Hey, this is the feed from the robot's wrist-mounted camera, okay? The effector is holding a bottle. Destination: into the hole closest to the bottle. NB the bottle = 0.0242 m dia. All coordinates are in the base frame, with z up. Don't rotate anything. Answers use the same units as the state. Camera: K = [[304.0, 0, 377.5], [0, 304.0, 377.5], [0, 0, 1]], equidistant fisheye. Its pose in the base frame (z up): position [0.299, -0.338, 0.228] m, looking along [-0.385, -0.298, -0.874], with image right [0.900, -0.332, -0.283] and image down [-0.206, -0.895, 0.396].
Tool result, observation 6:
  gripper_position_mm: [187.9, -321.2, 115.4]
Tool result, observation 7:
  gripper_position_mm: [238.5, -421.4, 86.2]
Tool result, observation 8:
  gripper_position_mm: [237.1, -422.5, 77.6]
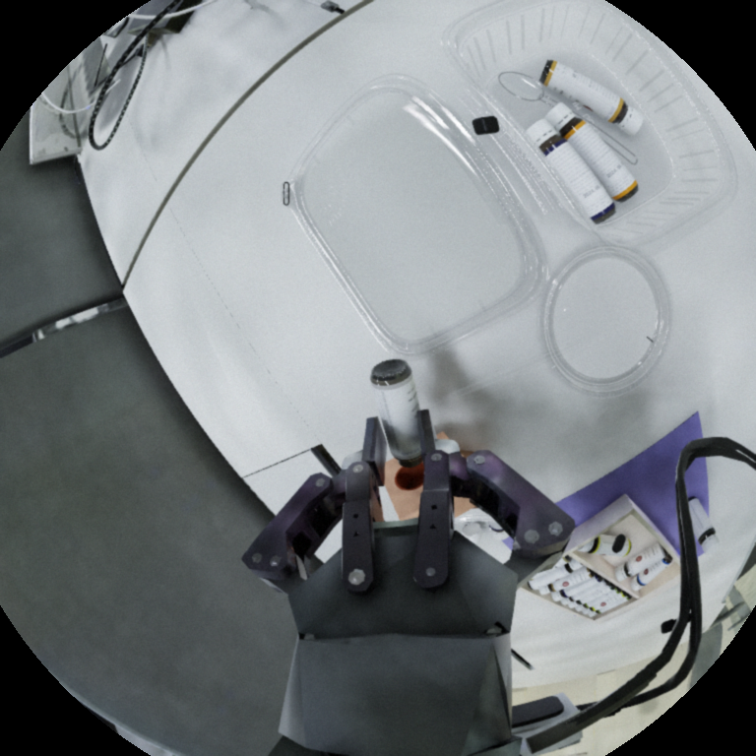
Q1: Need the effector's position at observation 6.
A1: [187.9, -321.2, 115.4]
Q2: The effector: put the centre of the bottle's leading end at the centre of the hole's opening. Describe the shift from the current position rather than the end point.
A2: [-8.1, -23.7, -9.8]
